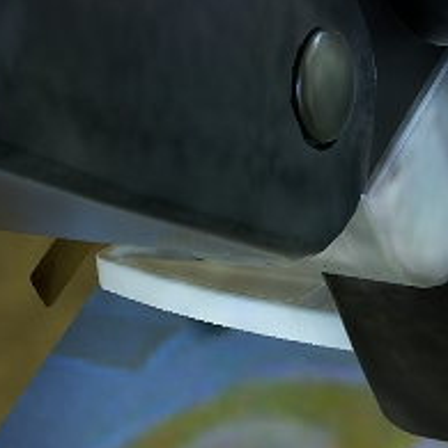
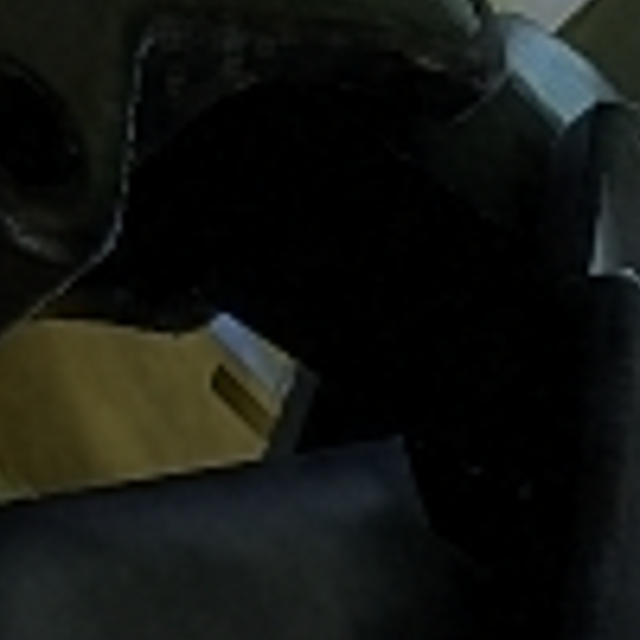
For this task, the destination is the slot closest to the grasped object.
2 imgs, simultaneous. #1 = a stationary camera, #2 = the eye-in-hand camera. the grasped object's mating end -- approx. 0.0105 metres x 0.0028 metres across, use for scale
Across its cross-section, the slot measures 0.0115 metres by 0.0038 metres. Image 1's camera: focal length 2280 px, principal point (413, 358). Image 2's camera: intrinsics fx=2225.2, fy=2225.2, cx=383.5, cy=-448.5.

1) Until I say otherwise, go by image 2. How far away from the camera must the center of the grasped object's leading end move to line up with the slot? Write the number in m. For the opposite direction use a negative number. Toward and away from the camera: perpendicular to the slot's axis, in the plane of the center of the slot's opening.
-0.002
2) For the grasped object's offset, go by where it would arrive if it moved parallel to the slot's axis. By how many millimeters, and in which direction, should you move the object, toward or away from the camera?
2 mm toward the camera
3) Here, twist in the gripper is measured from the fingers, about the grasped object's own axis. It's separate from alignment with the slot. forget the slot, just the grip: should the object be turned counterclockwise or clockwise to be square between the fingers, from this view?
counterclockwise
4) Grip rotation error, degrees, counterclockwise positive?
-25°
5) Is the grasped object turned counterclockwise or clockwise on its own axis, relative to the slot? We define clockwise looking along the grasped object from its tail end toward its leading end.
clockwise
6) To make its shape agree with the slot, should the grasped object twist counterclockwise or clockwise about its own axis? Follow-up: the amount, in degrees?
counterclockwise, 25 deg
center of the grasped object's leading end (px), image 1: (103, 264)
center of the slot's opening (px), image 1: (75, 242)
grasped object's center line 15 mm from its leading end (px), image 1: (258, 286)
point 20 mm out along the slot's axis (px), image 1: (283, 269)
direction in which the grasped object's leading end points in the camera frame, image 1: [-0.85, -0.13, 0.51]
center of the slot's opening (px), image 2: (260, 421)
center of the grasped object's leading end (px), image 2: (286, 398)
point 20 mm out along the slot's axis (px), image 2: (429, 288)
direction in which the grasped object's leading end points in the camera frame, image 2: [-0.72, 0.64, 0.25]
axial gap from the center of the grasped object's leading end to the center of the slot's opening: 0.002 m
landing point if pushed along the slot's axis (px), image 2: (267, 412)
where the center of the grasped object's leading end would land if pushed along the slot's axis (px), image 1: (81, 261)
